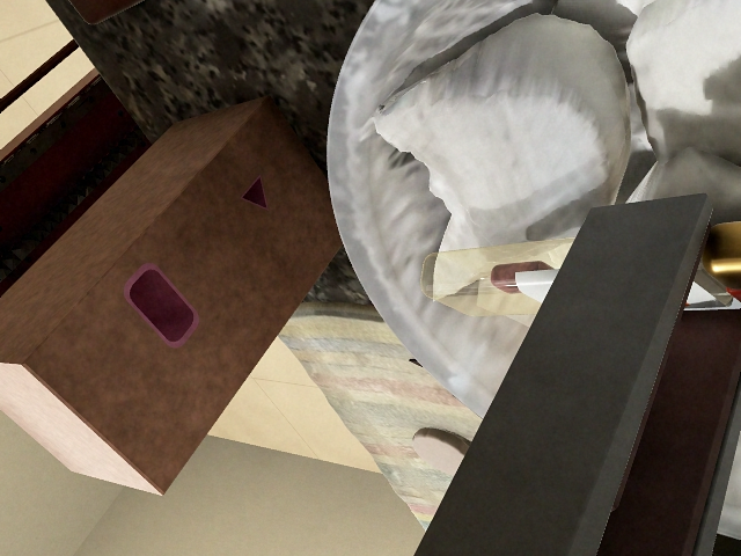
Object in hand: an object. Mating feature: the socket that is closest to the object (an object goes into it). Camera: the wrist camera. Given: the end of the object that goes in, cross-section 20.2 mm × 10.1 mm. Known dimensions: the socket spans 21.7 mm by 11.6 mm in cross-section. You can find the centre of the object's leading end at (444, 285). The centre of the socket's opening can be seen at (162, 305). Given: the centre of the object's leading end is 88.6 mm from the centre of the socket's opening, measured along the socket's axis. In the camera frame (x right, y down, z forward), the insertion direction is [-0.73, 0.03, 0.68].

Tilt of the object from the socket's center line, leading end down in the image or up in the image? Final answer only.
Down

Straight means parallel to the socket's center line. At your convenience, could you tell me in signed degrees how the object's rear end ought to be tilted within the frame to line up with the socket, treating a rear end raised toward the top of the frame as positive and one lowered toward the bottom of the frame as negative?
-2°

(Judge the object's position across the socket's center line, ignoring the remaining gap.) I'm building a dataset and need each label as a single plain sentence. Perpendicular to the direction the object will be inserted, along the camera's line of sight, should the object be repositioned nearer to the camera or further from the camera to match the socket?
It should be repositioned nearer to the camera.

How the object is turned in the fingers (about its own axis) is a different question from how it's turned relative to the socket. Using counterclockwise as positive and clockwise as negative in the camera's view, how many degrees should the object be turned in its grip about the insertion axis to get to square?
-27°

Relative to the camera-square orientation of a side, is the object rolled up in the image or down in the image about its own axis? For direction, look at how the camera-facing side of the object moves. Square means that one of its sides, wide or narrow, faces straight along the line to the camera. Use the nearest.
Up

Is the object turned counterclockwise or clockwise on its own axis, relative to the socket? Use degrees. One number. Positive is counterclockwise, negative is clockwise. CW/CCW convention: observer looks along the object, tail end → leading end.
28

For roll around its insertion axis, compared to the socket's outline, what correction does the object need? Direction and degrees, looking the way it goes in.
Clockwise 28°

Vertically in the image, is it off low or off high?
High

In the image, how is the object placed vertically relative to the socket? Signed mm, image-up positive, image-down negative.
+3 mm

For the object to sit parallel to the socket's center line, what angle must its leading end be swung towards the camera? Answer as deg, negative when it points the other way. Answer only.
0

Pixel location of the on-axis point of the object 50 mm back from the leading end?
(666, 269)

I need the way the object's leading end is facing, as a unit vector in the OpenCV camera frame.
[-0.72, 0.06, 0.69]

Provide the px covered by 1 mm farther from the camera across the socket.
3.1

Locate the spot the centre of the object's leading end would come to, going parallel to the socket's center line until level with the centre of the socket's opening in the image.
(206, 294)

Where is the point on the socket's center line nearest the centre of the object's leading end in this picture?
(400, 301)
